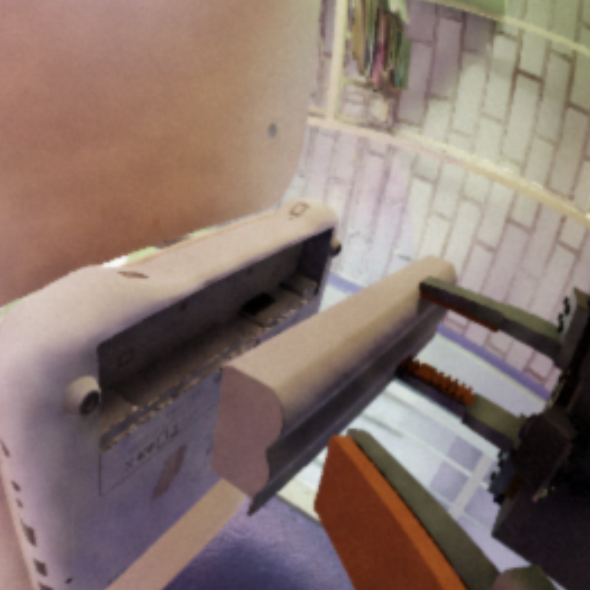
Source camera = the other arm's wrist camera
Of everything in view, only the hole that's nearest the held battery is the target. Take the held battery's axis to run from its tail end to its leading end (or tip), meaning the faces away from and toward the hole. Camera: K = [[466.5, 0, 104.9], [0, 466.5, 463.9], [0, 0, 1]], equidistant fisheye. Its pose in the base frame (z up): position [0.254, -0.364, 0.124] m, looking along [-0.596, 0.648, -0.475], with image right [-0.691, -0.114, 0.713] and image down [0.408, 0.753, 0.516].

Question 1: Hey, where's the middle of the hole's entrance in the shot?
(248, 307)
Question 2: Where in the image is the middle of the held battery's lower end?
(357, 326)
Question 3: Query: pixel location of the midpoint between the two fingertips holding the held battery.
(413, 327)
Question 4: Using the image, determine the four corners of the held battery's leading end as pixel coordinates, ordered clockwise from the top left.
(222, 362), (427, 253), (412, 312), (208, 469)
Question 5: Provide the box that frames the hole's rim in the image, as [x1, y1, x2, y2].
[95, 225, 333, 455]
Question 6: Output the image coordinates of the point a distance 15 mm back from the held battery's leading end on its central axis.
(387, 340)
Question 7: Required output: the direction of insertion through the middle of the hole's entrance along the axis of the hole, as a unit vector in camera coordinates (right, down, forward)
[-0.71, -0.52, 0.47]
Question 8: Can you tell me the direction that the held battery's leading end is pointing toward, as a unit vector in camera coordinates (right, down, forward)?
[-0.63, -0.52, 0.58]
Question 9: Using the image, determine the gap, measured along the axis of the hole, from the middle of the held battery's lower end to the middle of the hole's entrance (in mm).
51.2
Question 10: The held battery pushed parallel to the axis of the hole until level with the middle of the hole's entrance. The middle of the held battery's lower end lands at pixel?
(260, 281)
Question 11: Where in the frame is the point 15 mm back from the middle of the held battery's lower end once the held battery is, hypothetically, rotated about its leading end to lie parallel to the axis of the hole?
(387, 341)
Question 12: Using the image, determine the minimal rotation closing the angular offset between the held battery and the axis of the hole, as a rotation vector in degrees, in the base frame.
[-3, -7, 0]
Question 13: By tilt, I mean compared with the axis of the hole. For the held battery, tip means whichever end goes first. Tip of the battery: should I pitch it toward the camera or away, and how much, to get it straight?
Toward, 7°
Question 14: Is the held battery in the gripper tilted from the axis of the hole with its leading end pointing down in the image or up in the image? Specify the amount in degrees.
1° down
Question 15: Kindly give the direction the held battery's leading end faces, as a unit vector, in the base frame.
[-0.12, 0.06, -0.99]
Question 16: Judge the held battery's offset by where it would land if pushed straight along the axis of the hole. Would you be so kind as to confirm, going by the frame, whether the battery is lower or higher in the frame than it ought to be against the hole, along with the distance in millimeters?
Higher, 14.3 mm
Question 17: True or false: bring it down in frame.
True
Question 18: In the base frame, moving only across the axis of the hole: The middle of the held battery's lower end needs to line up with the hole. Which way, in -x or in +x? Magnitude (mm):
Can't tell exactly from this view: probably between 2.0 mm +x and 12.0 mm +x. A closer look or another angle would help.
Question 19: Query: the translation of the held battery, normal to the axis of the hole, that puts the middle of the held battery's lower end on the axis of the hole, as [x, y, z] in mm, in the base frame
[5.4, 13.3, 0.0]
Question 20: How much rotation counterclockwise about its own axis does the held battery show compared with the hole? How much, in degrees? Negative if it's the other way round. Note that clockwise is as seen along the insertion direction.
-1
